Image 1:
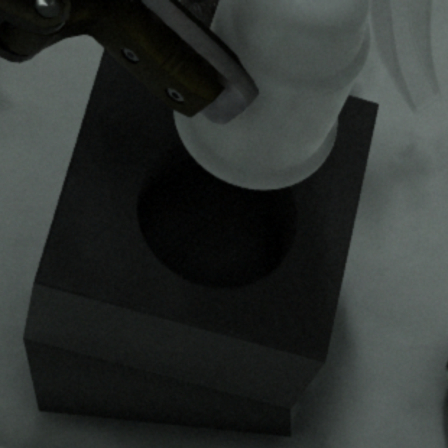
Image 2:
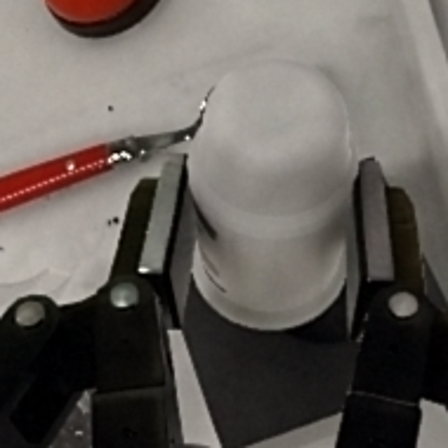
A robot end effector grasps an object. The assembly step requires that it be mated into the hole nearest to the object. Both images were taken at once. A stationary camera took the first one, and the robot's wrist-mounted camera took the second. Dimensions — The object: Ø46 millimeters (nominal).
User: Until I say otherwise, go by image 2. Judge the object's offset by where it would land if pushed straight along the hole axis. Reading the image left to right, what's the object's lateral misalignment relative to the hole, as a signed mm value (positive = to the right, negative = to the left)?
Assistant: -17.7 mm

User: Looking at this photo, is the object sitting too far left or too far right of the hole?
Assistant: It's sitting too far left.

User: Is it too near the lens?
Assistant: Yes
